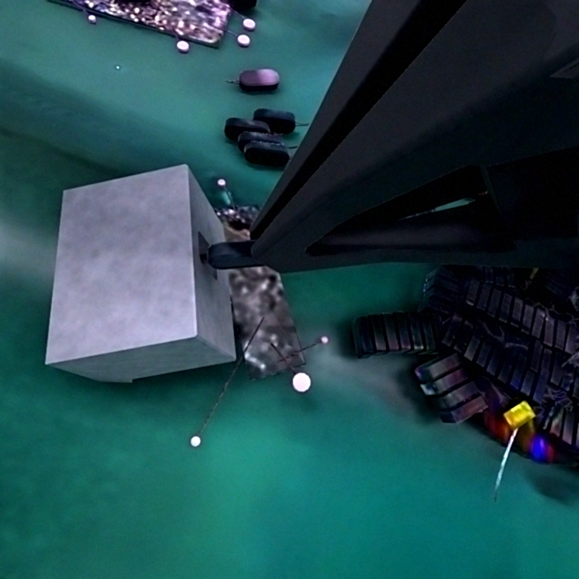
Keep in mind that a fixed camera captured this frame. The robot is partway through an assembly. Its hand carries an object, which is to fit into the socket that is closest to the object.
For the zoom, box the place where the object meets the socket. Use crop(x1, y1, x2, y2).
crop(140, 200, 260, 320)
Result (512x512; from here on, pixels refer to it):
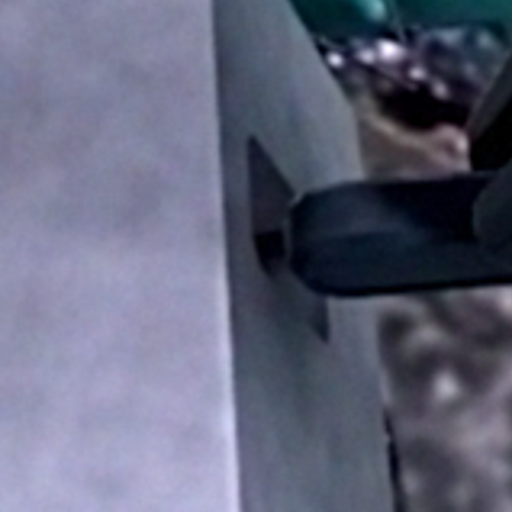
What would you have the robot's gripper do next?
Tilt the object's back end 7 deg up in the image and 9 deg towards the camera, pivoting on its leading end. Twist it 5 deg clockwise, as seen from its back end. Shift the object 3 mm away from the camera. Then slide it straight in.
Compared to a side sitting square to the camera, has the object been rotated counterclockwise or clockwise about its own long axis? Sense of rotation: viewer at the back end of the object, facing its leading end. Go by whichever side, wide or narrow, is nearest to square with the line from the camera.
Clockwise
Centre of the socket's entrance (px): x=290, y=243
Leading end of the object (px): x=287, y=247
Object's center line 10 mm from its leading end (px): x=431, y=235
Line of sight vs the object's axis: 84 deg
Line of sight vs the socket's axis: 75 deg
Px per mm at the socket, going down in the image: 14.1
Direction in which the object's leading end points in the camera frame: [-0.99, 0.09, -0.11]
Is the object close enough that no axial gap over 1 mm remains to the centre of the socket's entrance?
Yes
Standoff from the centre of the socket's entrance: 0 mm
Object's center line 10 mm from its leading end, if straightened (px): x=426, y=219
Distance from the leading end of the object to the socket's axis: 3 mm
